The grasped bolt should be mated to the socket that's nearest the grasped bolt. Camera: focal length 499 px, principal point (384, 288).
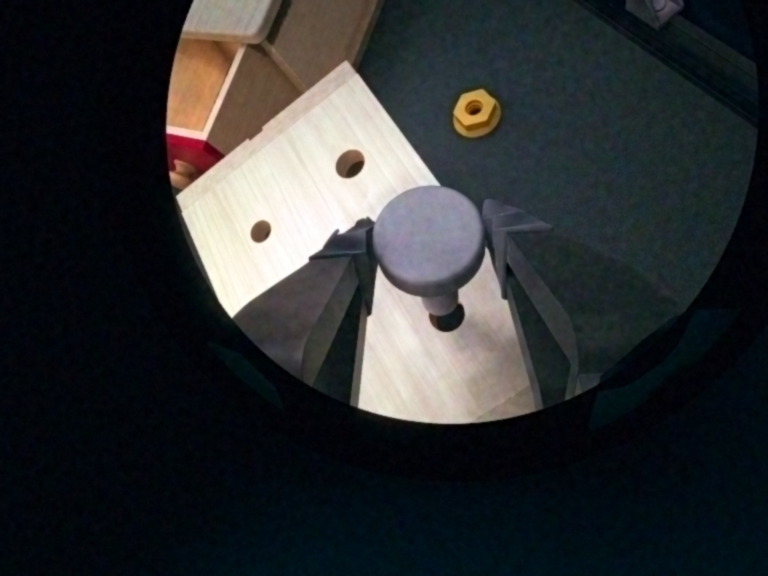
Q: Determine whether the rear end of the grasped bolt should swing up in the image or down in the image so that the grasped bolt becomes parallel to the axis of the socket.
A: Down
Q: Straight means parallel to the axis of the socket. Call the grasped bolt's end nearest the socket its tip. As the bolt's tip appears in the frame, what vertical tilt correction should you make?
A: Tip tilted up
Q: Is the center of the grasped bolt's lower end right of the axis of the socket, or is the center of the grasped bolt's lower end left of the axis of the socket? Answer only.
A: Right
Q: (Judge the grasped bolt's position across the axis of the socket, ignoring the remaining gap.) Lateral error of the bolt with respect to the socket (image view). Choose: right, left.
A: Right
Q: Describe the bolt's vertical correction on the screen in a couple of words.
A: Move it down
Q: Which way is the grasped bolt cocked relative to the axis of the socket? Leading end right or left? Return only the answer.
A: Left
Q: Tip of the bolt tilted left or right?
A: Left
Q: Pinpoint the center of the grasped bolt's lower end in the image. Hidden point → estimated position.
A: (440, 298)
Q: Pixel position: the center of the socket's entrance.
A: (446, 314)
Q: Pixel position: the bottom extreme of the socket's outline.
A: (447, 332)
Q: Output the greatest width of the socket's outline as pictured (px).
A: 36
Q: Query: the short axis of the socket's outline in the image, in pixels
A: 35
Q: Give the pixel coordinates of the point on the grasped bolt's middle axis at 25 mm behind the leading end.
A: (435, 273)
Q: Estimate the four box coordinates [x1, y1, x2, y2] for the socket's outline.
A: [429, 296, 464, 331]
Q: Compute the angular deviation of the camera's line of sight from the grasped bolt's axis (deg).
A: 21
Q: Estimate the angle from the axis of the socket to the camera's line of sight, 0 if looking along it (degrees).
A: 18
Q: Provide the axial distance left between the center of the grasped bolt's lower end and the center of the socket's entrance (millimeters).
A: 19.1
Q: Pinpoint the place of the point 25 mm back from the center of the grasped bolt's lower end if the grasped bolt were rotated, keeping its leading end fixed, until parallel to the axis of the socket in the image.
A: (422, 281)
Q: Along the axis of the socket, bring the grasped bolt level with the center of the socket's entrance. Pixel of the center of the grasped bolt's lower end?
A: (451, 309)
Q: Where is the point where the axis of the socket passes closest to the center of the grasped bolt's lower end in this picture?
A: (435, 304)
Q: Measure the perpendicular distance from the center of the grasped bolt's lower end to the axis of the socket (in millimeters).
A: 2.9
